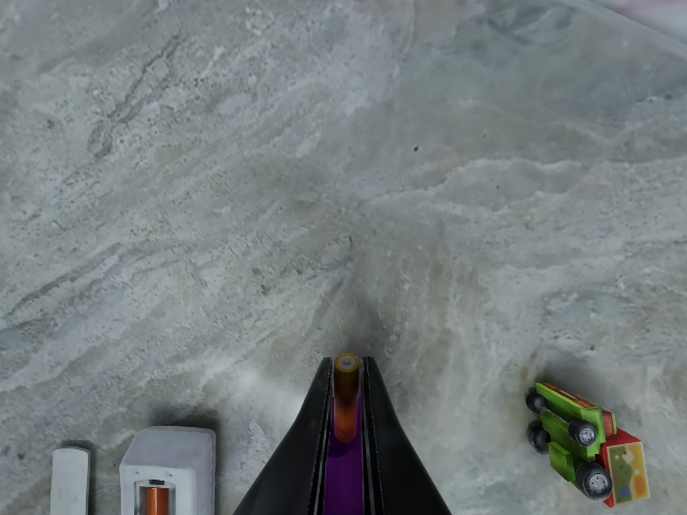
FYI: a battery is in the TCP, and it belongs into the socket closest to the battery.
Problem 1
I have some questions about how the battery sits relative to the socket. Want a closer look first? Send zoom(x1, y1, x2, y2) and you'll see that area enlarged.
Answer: zoom(280, 350, 400, 470)
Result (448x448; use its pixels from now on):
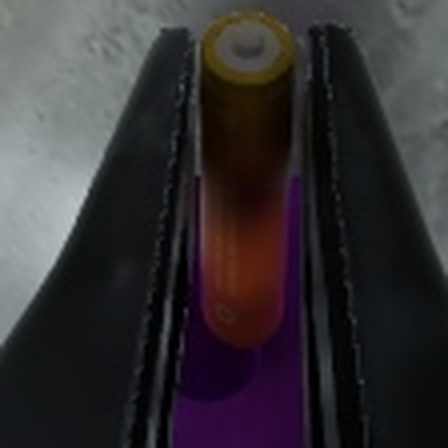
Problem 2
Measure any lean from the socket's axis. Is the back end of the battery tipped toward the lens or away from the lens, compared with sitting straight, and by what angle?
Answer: Toward the lens, 7°
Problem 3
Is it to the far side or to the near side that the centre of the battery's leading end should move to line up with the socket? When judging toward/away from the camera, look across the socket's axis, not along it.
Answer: Near side
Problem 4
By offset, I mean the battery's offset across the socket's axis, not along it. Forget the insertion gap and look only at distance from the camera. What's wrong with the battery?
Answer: Too far from the camera.
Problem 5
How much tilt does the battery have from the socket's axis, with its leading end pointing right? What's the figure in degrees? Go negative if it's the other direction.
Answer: +1
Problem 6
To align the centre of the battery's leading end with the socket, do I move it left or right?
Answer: Left
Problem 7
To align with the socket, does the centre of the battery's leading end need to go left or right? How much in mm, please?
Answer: Left, 4.2 mm
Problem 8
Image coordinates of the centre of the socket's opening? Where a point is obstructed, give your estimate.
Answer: [208, 343]
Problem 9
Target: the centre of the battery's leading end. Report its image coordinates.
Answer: [242, 306]
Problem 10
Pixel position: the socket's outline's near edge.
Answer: [206, 402]
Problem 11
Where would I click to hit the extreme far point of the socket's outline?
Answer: [211, 291]
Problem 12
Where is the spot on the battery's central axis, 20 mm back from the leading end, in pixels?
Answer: [245, 194]
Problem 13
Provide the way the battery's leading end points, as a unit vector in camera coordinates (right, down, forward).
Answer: [-0.01, 0.94, 0.35]
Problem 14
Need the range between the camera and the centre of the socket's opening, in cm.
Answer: 13.4 cm
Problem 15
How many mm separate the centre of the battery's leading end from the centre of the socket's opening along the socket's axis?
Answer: 2.3 mm
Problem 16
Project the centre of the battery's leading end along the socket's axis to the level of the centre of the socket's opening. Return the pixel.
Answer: [242, 320]
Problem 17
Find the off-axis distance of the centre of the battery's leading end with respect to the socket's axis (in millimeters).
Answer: 5.1 mm
